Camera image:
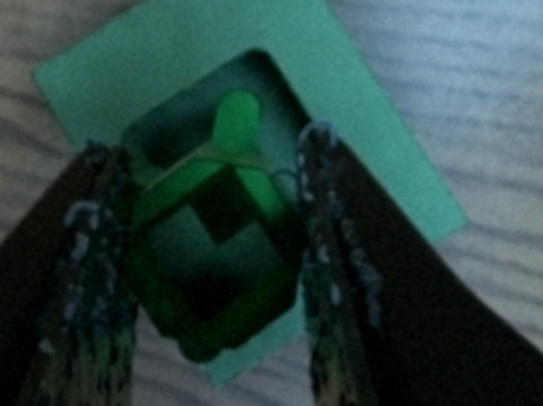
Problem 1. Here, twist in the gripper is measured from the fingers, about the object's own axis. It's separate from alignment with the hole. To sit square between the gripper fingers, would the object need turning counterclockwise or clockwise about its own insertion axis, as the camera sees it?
Clockwise

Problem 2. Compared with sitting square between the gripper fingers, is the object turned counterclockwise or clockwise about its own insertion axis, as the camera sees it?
Counterclockwise

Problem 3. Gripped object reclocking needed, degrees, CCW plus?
-32°

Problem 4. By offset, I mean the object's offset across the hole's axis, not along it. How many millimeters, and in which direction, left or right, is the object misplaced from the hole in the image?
1 mm, left

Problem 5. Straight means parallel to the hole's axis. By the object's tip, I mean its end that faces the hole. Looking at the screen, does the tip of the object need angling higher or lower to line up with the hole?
Higher

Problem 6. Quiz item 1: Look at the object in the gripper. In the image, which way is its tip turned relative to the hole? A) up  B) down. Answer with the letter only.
B

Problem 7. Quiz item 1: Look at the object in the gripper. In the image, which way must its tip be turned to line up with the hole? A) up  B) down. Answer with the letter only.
A

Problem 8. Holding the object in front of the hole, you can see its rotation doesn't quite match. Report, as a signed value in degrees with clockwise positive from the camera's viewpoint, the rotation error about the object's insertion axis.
-3 degrees

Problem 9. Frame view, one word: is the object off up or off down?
down

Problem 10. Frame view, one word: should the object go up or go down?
up
